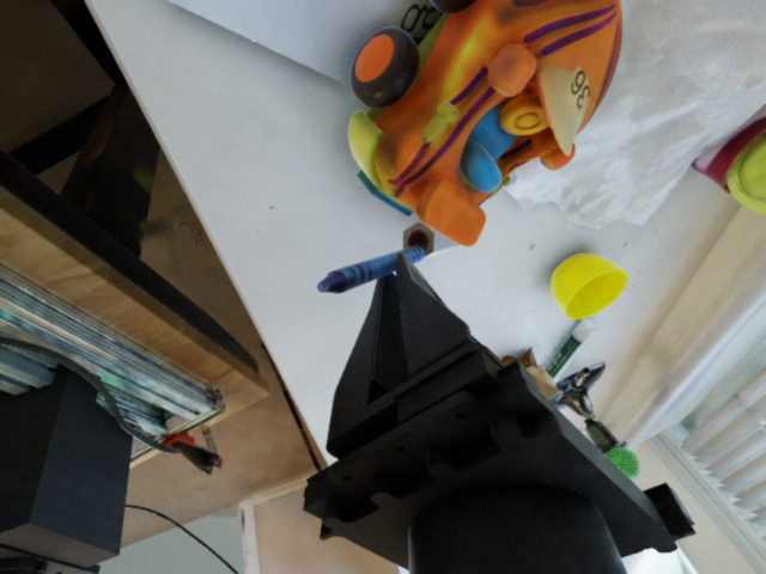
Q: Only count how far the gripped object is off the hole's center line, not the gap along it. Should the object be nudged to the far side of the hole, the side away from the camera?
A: No
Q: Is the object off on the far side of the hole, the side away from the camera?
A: Yes
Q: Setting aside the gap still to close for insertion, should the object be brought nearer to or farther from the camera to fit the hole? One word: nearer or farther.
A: nearer
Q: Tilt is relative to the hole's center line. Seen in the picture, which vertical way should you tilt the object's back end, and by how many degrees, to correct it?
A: Up, 1.6°
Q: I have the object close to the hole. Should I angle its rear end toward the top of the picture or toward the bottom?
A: Top
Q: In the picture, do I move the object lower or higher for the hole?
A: Move it higher in the picture.
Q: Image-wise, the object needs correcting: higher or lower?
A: Higher
